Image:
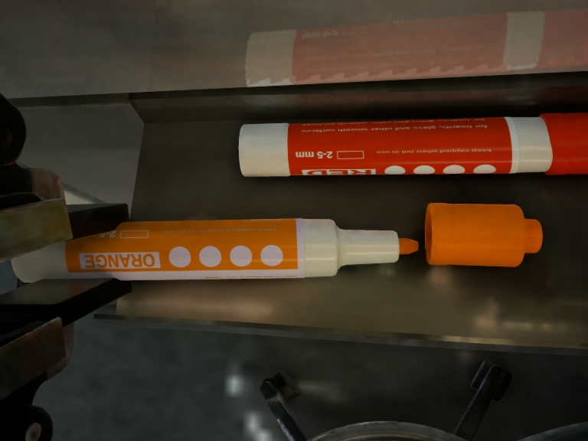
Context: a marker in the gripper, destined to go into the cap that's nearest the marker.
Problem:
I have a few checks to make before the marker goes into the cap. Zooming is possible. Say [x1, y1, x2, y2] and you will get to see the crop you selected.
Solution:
[280, 150, 440, 310]
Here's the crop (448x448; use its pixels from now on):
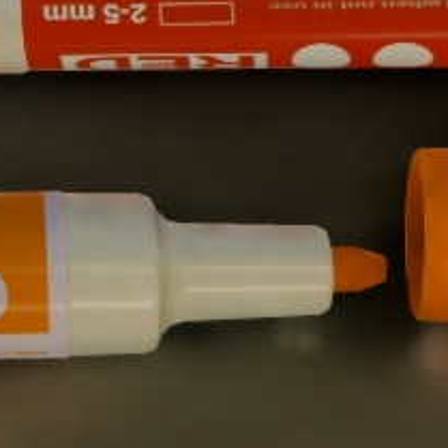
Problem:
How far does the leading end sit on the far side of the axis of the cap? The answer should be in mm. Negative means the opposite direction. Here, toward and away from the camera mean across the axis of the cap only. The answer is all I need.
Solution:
+0.7
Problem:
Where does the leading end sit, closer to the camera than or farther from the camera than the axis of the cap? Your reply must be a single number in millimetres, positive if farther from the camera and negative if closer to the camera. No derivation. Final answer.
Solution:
+0.7
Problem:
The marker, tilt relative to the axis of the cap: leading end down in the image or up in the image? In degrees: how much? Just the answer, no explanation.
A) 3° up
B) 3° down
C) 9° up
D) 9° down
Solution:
A
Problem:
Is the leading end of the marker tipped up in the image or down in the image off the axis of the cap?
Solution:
Up
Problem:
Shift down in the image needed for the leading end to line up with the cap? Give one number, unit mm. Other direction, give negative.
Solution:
-3.6
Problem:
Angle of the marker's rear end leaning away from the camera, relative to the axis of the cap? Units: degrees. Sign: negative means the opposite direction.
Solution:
-9
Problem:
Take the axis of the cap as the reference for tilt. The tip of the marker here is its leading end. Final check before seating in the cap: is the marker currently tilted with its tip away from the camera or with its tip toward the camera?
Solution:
It is tilted with its tip 9° away from the camera.
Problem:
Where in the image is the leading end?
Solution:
(384, 268)
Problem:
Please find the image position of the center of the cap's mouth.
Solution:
(415, 234)
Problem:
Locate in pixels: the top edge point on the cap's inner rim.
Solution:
(415, 167)
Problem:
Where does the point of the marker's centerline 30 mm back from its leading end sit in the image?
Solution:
(100, 278)
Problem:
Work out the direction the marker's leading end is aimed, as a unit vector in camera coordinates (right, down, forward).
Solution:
[1.00, -0.03, 0.02]
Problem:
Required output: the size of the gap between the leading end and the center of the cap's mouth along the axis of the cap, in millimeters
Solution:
3.0 mm
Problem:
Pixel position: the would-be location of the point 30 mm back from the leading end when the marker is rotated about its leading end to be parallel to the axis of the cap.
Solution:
(100, 264)
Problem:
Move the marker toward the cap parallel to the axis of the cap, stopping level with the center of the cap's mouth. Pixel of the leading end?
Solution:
(414, 269)
